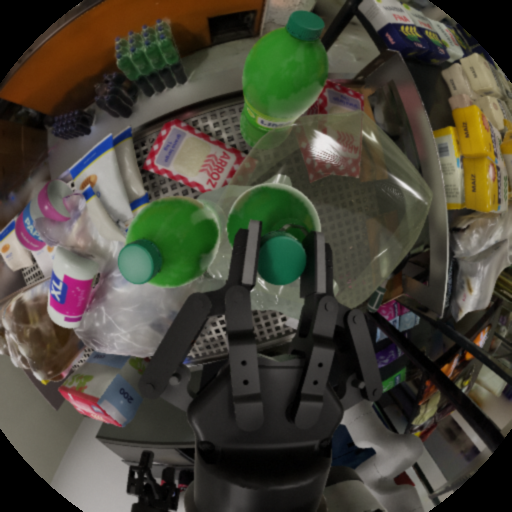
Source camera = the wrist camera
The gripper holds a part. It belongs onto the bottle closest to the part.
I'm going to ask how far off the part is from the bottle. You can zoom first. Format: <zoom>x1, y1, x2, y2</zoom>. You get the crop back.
<zoom>200, 190, 320, 310</zoom>
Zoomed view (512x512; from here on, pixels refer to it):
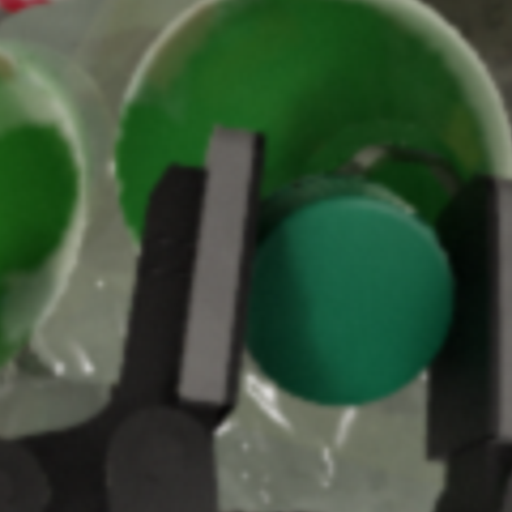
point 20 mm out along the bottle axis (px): (445, 256)
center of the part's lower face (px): (329, 275)
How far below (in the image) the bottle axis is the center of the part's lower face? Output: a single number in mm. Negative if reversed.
5.9
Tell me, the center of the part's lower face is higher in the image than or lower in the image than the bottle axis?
lower
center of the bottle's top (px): (407, 230)
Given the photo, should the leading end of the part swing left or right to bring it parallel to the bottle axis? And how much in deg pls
1° left
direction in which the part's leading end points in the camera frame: [-0.07, -0.26, 0.96]
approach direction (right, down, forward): [-0.09, -0.23, 0.97]
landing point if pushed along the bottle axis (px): (324, 268)
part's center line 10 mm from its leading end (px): (341, 293)
